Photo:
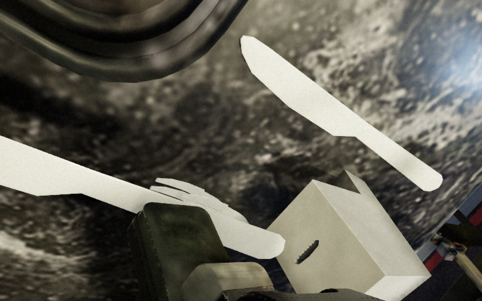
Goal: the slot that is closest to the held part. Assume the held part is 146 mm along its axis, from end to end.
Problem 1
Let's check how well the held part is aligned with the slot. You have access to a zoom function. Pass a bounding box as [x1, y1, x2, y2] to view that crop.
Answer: [170, 121, 350, 301]
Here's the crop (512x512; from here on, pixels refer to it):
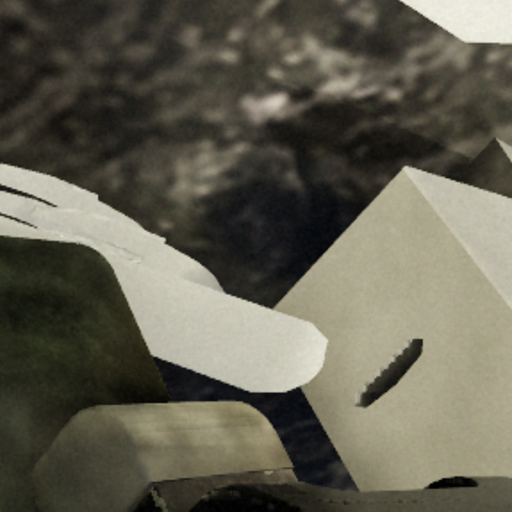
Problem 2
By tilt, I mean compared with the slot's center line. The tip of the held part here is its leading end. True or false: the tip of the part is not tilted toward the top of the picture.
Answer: True
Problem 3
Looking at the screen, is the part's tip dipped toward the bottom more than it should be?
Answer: Yes
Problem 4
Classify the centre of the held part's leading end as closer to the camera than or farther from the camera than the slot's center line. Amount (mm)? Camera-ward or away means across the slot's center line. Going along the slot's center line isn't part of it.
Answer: closer, 4 mm
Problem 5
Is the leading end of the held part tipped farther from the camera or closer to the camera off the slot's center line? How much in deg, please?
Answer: closer, 17 degrees
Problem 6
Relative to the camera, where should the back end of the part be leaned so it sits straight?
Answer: Toward the camera
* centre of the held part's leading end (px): (315, 369)
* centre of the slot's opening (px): (389, 374)
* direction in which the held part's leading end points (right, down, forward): [0.85, 0.37, 0.38]
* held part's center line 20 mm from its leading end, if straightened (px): (201, 362)
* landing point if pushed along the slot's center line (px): (412, 376)
